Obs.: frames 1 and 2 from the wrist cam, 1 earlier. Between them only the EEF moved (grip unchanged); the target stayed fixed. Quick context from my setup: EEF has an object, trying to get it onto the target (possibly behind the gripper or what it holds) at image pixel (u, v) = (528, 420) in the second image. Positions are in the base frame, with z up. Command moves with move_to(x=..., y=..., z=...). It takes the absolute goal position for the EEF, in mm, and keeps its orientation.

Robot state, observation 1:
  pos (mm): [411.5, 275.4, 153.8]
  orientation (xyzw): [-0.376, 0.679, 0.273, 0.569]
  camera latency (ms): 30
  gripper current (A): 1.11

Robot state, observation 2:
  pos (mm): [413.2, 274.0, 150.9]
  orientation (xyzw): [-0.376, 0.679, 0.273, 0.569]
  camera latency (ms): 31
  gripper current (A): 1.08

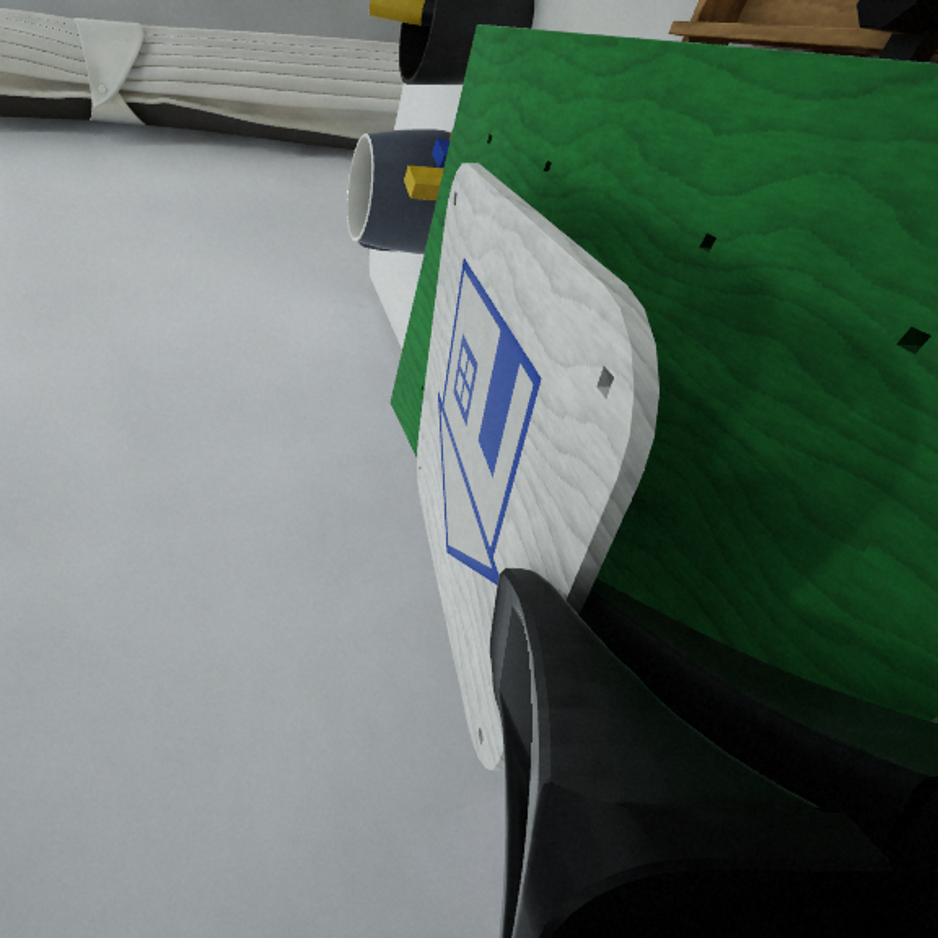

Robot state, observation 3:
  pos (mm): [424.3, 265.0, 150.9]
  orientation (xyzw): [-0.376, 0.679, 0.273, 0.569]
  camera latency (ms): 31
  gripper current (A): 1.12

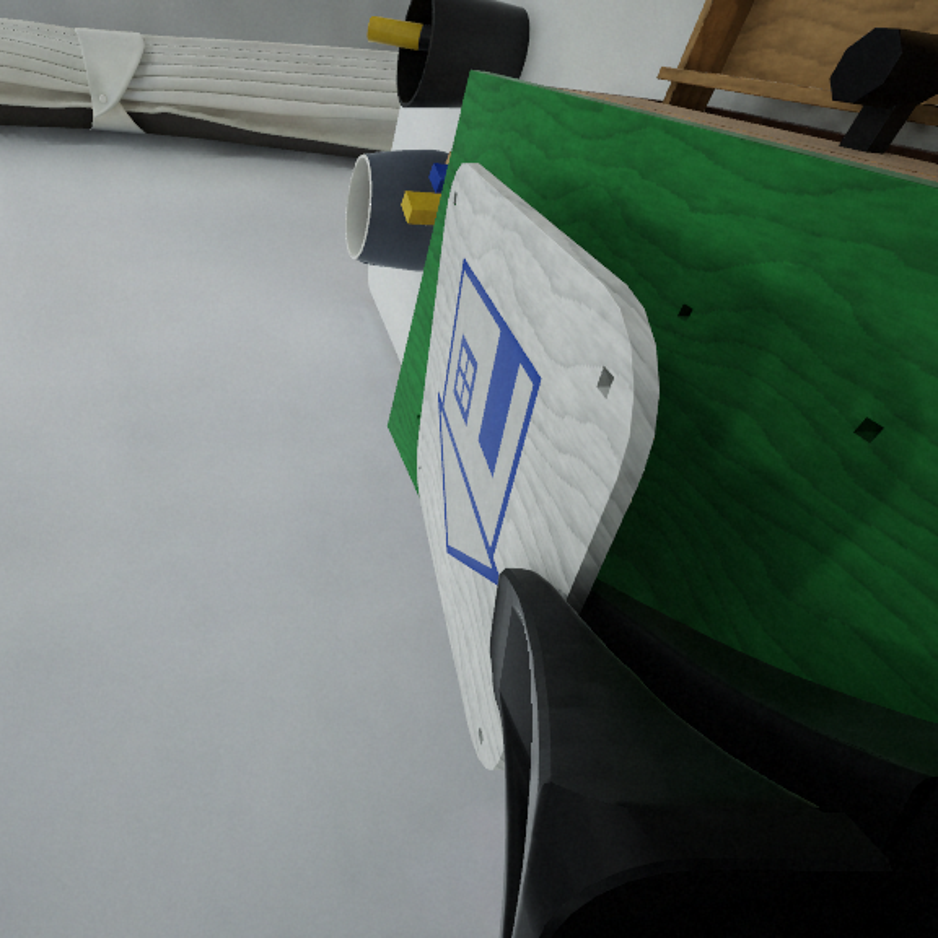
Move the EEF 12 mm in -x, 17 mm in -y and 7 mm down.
move_to(x=412.3, y=248.0, z=143.9)
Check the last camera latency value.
31 ms
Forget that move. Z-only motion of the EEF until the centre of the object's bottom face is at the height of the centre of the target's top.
move_to(x=424.3, y=265.0, z=123.6)
